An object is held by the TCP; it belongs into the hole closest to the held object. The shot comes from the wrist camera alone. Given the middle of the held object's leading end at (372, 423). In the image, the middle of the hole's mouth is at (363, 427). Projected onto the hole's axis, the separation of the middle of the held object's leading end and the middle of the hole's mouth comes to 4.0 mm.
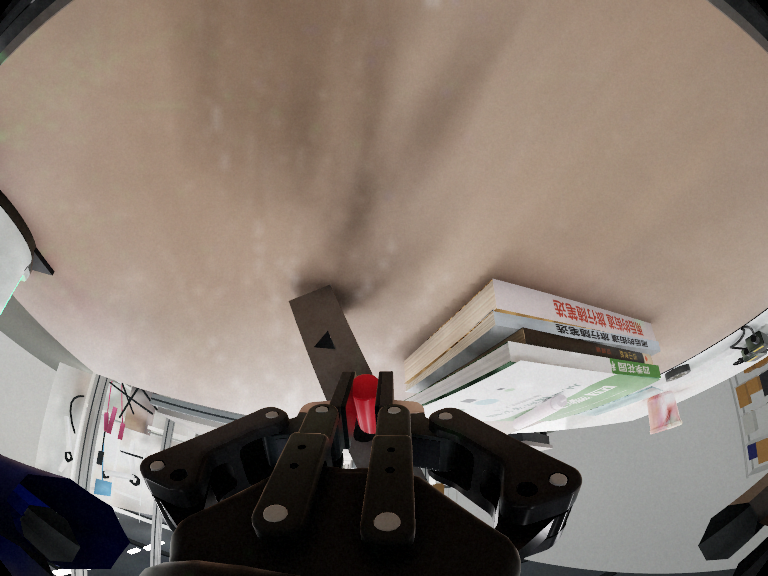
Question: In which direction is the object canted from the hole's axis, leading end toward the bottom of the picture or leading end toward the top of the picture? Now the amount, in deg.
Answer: 16° down
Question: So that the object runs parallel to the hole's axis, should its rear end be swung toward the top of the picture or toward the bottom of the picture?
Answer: down
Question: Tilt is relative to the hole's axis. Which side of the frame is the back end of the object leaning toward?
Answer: Left
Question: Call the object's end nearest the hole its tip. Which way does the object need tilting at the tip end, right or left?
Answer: Left
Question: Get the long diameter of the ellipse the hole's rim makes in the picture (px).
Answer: 31
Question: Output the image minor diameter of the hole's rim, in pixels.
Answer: 28
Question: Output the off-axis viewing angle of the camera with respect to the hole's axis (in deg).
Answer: 10
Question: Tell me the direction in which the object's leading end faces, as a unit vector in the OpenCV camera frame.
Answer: [0.05, 0.76, 0.65]
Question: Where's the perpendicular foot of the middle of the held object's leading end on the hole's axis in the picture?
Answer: (363, 426)
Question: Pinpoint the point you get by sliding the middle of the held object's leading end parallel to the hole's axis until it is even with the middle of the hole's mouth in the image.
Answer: (372, 424)
